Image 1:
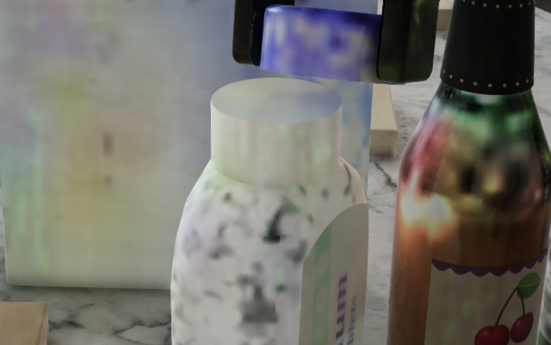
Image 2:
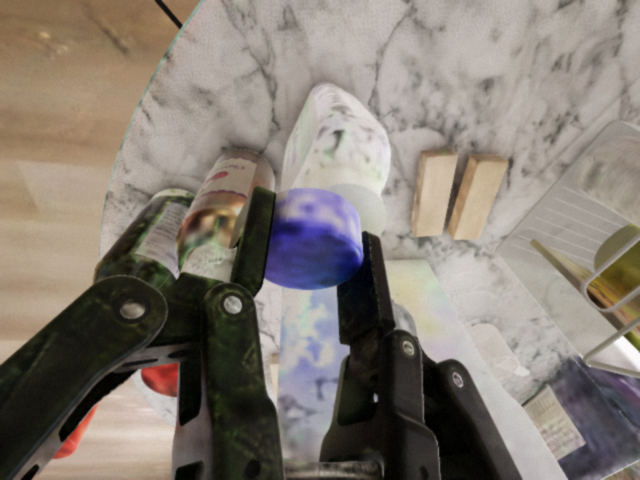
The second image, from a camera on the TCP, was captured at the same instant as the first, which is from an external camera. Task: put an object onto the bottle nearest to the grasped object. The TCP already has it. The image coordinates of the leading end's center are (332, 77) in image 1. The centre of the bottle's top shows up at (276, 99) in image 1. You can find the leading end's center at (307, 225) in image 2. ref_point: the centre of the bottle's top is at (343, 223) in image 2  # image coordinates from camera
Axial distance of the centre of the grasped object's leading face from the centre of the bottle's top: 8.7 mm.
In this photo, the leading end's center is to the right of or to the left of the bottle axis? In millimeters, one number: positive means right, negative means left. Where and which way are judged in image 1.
15.0

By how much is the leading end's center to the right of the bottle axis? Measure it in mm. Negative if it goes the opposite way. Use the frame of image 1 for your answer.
15.0

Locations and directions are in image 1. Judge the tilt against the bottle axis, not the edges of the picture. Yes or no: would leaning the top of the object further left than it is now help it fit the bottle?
yes

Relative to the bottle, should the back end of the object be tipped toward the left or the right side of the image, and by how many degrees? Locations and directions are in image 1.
Toward the left side, 3 degrees

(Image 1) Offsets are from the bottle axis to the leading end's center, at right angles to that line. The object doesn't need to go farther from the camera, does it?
Yes, it does.

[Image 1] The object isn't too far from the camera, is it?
No, it isn't.

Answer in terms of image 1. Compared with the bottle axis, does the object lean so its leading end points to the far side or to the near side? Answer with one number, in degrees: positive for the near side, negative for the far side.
18

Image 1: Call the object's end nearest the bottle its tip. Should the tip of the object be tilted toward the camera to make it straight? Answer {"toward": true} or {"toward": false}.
{"toward": false}
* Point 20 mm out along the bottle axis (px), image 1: (278, 28)
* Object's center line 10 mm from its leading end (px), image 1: (336, 39)
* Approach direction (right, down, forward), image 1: [-0.03, 0.91, 0.41]
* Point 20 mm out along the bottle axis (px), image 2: (350, 253)
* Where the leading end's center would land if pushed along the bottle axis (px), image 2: (306, 213)
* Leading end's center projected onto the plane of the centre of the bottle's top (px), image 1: (331, 107)

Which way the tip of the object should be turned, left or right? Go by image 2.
It should be turned to the left.

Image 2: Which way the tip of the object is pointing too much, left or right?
It points too much to the right.

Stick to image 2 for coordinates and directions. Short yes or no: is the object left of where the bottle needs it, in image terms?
Yes

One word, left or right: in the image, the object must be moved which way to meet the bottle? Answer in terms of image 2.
right

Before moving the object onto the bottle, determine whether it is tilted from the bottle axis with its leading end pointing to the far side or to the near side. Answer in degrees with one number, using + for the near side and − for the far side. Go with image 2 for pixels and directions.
17
